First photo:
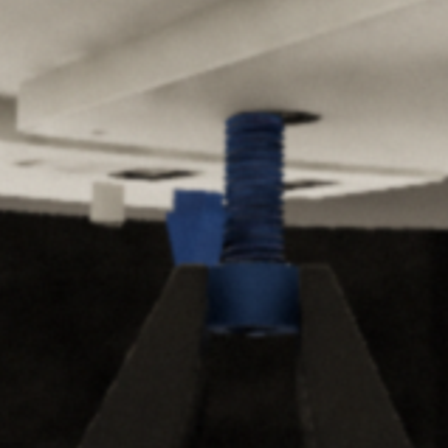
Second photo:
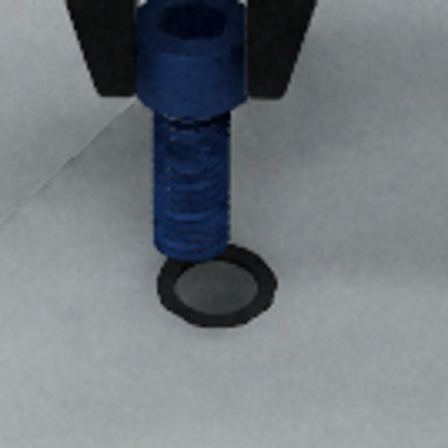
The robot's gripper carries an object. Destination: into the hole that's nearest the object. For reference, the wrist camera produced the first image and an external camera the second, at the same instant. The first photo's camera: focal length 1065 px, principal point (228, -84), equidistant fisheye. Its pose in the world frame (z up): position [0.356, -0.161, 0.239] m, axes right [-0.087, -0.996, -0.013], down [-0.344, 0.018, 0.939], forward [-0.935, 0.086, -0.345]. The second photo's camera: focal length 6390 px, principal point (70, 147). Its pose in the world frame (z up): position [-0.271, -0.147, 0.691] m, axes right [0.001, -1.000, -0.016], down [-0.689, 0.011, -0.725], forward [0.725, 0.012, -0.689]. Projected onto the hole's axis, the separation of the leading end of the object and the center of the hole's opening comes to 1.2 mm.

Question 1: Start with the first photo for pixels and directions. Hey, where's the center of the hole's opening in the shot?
(275, 118)
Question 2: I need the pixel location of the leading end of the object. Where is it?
(255, 121)
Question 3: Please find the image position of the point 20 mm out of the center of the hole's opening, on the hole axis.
(275, 259)
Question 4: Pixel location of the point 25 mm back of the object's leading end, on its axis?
(254, 303)
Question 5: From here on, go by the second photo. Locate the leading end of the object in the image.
(191, 242)
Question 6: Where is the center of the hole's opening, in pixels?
(216, 284)
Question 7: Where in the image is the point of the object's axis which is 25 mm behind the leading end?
(193, 48)
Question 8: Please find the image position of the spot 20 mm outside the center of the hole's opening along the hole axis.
(216, 147)
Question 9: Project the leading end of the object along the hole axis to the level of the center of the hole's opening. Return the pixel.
(191, 251)
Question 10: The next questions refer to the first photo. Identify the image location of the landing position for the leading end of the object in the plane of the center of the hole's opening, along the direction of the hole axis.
(255, 112)
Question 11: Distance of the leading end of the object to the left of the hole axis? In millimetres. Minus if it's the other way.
2.9
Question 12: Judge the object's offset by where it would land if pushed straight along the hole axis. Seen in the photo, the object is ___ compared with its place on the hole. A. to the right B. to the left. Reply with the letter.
B
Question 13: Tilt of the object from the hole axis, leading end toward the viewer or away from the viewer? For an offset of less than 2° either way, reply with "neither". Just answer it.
away
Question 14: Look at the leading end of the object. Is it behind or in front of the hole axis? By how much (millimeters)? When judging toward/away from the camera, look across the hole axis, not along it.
in front, 5.0 mm
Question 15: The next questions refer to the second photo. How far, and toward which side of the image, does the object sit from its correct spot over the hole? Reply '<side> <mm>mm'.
left 2.7mm
